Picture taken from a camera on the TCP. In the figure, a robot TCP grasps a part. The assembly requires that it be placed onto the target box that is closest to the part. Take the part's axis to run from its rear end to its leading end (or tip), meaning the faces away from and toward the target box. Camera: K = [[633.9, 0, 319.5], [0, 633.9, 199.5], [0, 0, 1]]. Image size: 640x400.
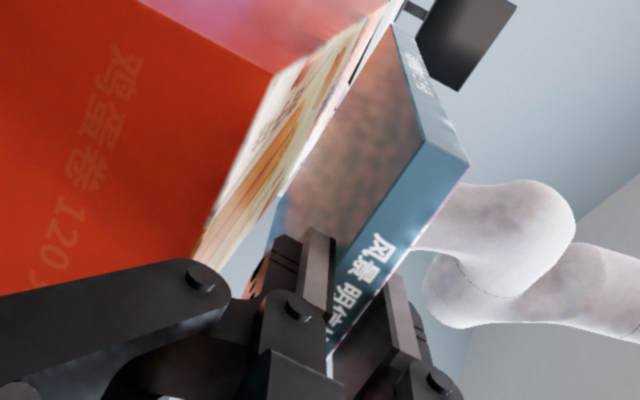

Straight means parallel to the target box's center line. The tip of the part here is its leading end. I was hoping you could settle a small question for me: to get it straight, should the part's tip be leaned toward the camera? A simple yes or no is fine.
No

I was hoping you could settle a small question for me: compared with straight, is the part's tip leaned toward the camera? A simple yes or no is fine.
Yes

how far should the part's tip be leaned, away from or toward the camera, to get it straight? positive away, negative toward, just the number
+9.8°

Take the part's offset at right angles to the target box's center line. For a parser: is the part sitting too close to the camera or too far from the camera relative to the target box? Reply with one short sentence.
It is too close to the camera.

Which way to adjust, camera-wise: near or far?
Far.

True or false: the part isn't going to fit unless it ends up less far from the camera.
False

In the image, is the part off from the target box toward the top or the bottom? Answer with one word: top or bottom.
bottom

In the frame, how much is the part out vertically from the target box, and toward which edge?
15.3 mm, toward the bottom edge

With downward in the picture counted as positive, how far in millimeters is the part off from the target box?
+15.3 mm
